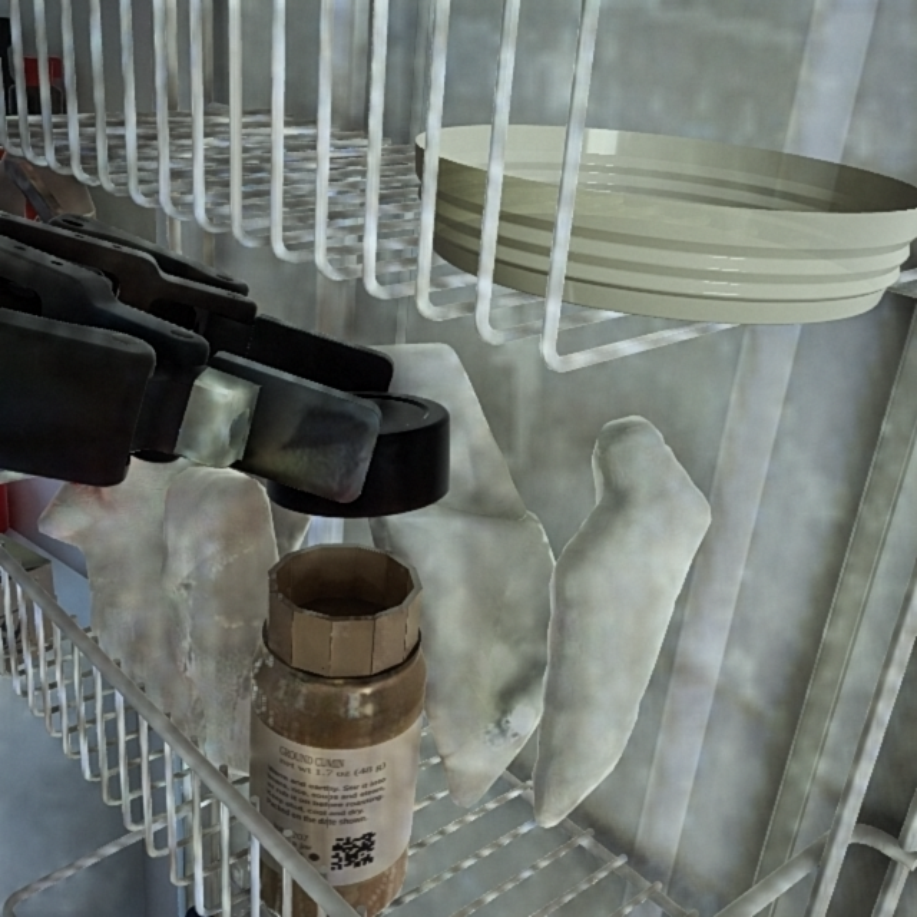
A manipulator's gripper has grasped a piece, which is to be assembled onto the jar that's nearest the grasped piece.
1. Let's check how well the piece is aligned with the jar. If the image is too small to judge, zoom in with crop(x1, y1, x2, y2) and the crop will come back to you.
crop(200, 350, 530, 680)
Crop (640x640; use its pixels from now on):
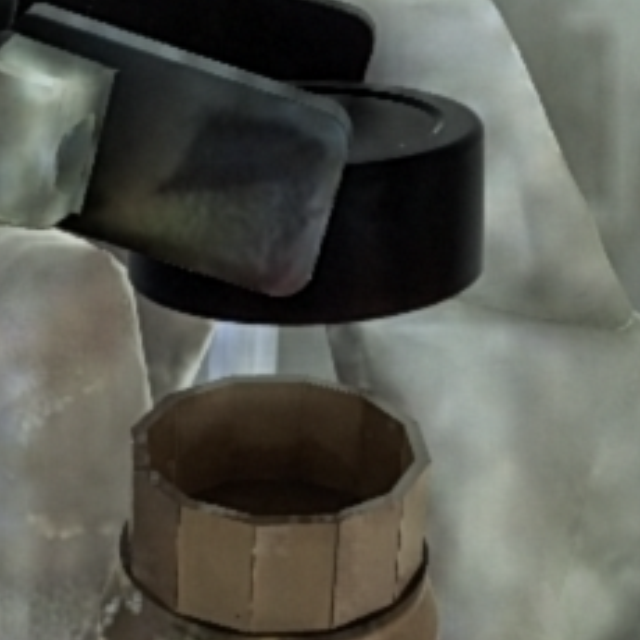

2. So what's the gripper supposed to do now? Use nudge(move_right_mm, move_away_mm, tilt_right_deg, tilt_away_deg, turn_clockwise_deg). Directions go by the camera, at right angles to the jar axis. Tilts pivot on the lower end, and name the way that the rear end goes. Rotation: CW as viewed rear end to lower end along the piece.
nudge(-1.8, 1.0, 5, -7, 0)
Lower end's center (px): (307, 265)
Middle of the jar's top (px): (281, 443)
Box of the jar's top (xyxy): [131, 372, 429, 524]
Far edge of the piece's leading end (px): (311, 212)
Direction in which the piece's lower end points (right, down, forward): [0.00, 0.96, 0.29]
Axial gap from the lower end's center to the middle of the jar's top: 2.6 cm
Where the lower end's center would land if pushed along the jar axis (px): (294, 447)
